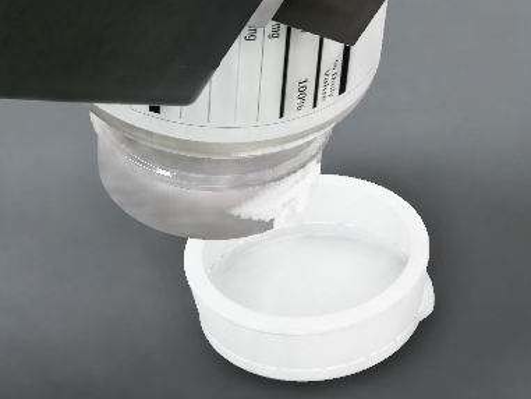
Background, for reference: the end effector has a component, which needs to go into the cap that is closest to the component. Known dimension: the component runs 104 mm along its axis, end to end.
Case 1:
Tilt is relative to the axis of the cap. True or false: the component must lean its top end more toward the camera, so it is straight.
False
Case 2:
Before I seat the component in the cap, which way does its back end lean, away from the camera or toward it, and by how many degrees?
Toward the camera, by 6 degrees.
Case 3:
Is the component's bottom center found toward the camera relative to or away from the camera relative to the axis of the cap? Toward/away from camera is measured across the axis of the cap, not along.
Toward
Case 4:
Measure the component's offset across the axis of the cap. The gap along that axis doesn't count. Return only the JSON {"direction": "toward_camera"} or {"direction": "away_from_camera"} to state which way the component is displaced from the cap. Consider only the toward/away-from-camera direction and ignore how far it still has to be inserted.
{"direction": "toward_camera"}
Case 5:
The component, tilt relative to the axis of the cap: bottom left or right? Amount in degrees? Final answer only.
Left, 8°
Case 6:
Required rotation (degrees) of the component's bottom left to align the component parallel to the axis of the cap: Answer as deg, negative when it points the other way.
-8
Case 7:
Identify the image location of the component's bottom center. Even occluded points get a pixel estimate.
[210, 163]
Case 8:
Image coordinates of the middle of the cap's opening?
[307, 248]
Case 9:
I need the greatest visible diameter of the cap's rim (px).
212 px
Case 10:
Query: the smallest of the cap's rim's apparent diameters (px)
133 px
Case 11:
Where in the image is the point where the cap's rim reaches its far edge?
[298, 184]
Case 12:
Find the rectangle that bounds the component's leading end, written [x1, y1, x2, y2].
[98, 91, 319, 240]
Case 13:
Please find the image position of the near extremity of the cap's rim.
[316, 317]
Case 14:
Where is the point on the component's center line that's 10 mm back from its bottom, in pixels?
[212, 116]
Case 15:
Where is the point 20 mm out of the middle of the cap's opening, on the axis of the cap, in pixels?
[298, 153]
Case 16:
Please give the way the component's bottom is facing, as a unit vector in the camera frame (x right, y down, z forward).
[-0.15, 0.70, 0.70]
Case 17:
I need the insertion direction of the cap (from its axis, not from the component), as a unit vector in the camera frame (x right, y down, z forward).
[0.00, 0.76, 0.65]
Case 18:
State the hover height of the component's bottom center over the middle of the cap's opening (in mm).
20.4 mm
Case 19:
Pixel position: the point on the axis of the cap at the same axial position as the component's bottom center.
[297, 151]
